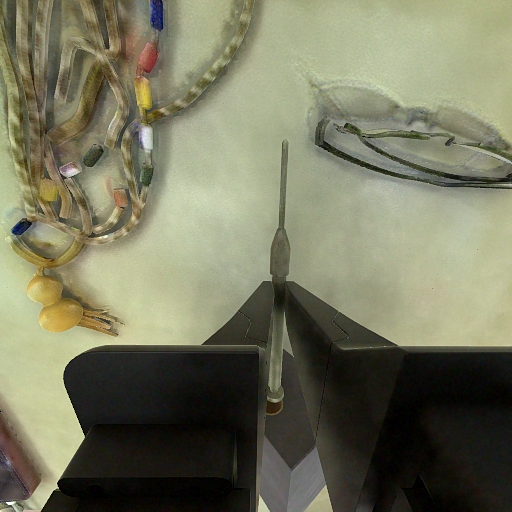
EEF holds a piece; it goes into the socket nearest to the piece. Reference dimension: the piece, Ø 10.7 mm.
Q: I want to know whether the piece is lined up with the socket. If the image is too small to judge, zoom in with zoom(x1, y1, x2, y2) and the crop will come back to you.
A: zoom(210, 330, 320, 440)
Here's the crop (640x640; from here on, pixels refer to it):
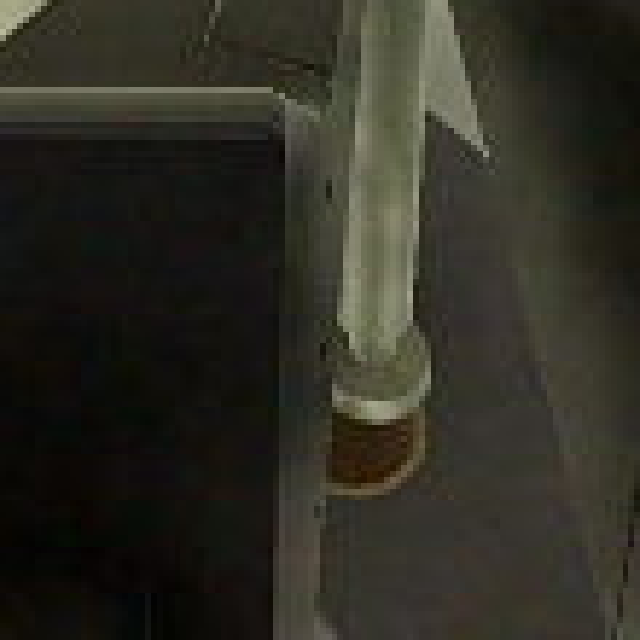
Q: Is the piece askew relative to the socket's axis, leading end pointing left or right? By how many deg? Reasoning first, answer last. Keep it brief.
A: Leading end at [370, 383]
30 mm back along its center line: [382, 112]
If it were straight, that would be at [387, 112]
The difference has a component of 4.4 px left
At about 12.06 px/mm, that's 4.4 / 12.06 = 0.4 mm
Its rear end leans asin(0.4 / 30) = 1° that way, so its leading end points right
Answer: 1 degree right
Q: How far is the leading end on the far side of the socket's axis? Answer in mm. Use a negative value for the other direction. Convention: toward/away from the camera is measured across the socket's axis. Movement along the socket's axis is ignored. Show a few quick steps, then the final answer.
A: Leading end at [370, 383], socket at [350, 423]
Gap along the axis ≈ 8.1 mm
Pushed straight in, it lands at [366, 449]
Its miss has a component of 24.1 px towards the camera
Scale that way ≈ 9.8 px/mm
Offset = 24.1 / 9.8 = 2.5 mm
Answer: -2.5
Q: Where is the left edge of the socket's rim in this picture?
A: [284, 415]
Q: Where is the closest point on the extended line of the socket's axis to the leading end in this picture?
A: [354, 357]
